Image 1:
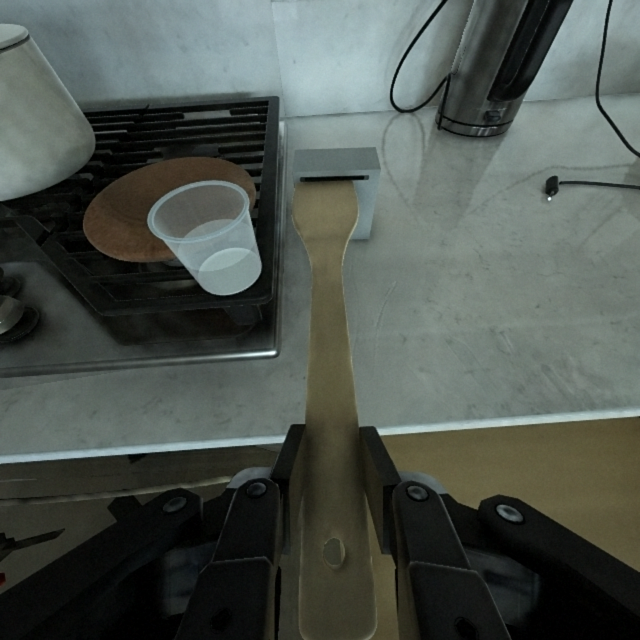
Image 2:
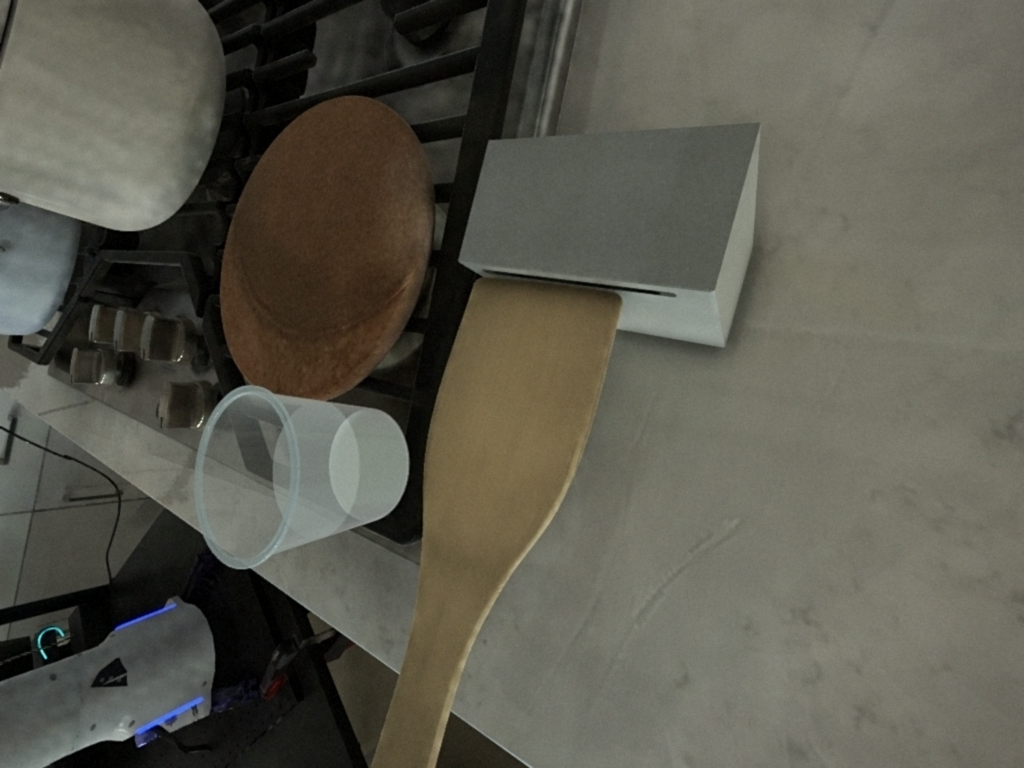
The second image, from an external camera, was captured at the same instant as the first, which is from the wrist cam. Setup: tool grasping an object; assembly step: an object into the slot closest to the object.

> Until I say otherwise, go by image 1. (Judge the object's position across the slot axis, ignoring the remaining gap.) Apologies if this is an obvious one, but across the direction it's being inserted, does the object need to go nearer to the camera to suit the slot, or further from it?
nearer
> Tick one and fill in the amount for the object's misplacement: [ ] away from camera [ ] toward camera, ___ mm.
Away from camera, 2.9 mm
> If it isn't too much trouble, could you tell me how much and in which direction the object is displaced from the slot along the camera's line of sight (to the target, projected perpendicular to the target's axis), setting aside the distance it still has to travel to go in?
2.9 mm away from the camera
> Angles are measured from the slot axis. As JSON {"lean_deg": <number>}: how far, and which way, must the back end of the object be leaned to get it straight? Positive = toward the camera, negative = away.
{"lean_deg": -4}
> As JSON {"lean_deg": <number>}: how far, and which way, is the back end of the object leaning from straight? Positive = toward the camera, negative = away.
{"lean_deg": 4}
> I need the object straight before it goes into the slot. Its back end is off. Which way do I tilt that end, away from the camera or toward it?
Away from the camera.
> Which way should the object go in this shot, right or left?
It should go right.
